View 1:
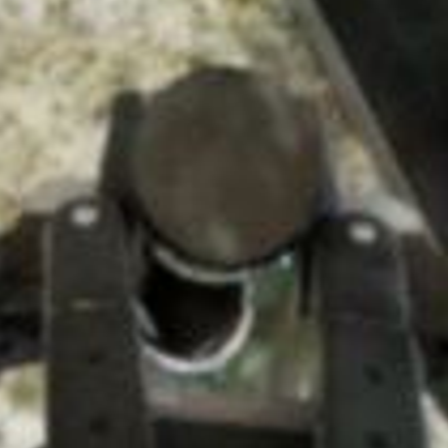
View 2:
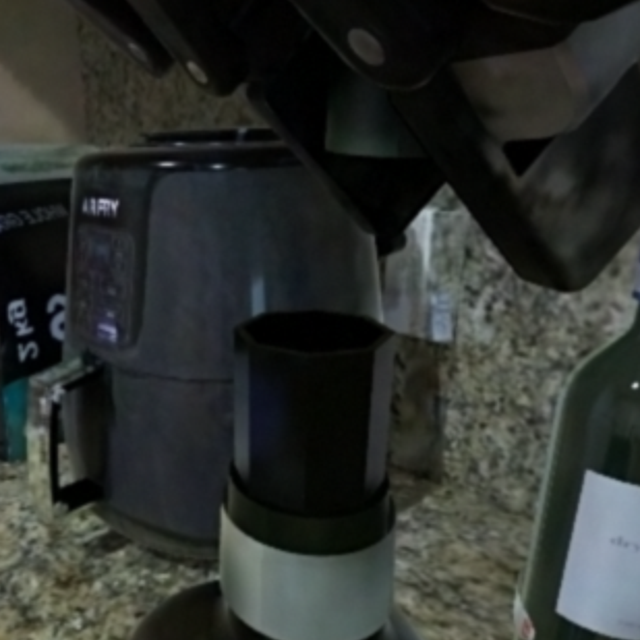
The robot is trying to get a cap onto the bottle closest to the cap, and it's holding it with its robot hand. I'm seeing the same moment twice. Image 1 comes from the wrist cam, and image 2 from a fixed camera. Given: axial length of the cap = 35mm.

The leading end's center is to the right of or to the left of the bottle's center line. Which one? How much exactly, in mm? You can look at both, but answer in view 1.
7.5 mm right
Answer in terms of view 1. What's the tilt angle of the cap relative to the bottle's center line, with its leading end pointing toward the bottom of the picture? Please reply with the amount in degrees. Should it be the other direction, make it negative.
-1
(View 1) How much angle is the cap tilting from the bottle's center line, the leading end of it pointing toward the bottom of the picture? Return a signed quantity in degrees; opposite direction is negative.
-1
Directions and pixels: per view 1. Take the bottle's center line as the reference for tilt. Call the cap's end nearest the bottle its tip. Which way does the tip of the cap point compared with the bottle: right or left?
Left
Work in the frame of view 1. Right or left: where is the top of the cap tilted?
right
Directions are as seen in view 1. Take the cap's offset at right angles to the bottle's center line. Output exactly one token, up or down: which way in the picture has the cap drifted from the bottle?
up
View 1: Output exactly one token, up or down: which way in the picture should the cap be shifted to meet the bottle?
down
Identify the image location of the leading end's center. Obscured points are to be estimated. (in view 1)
(215, 193)
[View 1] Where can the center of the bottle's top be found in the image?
(183, 288)
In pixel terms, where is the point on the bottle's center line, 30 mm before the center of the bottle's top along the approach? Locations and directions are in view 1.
(176, 277)
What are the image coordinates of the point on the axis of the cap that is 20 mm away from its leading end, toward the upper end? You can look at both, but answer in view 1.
(221, 177)
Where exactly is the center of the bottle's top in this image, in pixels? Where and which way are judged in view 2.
(312, 329)
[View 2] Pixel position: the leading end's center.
(435, 146)
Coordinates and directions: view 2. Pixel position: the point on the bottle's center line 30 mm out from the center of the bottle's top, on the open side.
(319, 133)
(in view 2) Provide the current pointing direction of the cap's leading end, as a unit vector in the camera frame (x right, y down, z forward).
[0.04, 0.92, 0.38]
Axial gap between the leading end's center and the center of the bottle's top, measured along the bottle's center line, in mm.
27.4 mm
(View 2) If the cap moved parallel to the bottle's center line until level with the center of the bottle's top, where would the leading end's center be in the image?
(417, 328)
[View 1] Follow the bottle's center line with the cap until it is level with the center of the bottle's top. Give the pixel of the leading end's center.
(216, 214)
